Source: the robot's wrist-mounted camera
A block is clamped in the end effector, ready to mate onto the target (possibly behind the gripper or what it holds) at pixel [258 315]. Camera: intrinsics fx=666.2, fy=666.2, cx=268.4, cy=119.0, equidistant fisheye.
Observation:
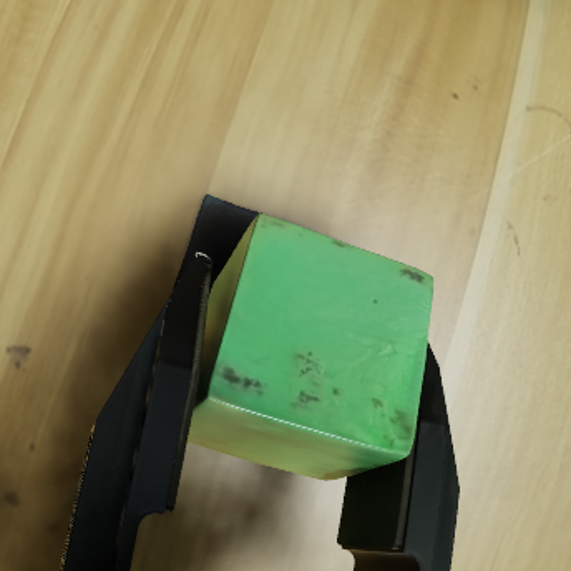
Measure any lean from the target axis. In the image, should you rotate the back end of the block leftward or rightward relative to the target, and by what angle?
Leftward, 11°
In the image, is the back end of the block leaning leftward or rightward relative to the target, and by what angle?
Rightward, 11°
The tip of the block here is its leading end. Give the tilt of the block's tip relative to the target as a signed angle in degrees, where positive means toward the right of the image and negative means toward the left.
-11°
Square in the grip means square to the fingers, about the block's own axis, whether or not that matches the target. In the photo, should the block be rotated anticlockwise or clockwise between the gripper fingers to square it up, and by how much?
It should be rotated 3° anticlockwise between the fingers.
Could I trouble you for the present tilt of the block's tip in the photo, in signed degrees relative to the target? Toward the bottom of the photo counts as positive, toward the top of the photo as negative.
+23°
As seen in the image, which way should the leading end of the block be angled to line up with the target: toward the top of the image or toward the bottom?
top
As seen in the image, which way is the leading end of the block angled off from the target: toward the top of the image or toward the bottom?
bottom
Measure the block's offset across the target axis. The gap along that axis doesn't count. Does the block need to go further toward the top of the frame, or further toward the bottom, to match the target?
Further toward the top
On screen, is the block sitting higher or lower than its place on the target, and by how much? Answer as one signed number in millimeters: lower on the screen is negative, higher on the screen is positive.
-14.5 mm
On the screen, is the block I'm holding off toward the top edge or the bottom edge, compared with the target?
bottom
